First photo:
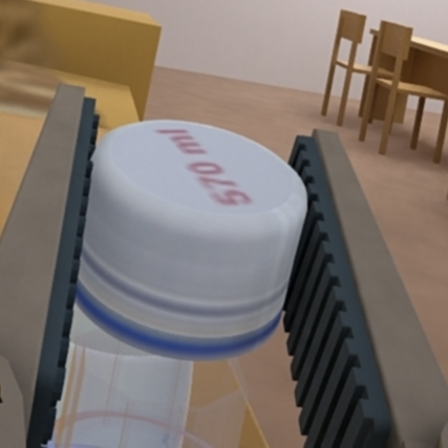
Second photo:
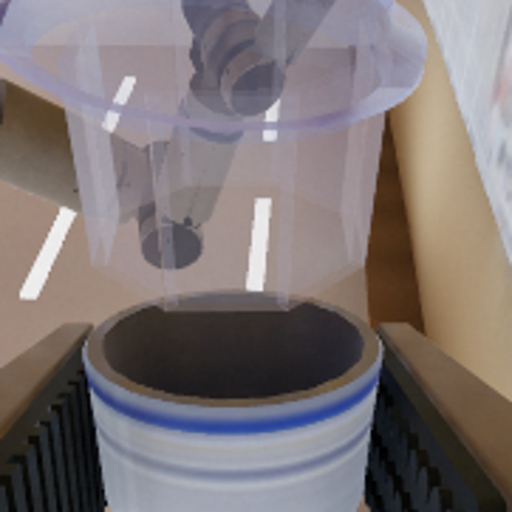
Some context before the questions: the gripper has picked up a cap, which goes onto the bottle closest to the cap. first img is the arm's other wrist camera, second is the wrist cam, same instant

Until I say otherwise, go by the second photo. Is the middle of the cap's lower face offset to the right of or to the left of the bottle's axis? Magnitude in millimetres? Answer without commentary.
right, 0.1 mm
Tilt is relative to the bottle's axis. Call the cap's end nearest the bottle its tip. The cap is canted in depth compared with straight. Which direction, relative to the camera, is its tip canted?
Away from the camera
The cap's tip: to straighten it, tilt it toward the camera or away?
Toward, by 12°.
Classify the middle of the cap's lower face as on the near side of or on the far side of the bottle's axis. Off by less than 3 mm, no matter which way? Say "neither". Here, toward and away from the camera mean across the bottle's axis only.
neither
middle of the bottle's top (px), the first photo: [159, 362]
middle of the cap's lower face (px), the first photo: [173, 286]
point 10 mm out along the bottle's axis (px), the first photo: [171, 298]
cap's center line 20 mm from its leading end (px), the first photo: [201, 169]
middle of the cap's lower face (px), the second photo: [232, 339]
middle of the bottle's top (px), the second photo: [230, 238]
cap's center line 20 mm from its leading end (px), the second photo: [234, 484]
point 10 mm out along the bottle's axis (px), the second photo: [231, 323]
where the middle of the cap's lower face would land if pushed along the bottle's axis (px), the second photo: [231, 239]
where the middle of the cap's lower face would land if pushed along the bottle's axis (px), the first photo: [159, 363]
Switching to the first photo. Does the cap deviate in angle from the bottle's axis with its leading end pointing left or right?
left
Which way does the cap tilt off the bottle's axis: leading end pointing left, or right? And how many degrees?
left, 2 deg
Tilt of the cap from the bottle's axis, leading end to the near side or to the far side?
far side
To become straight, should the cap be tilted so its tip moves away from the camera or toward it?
It should be tilted so its tip moves toward the camera.
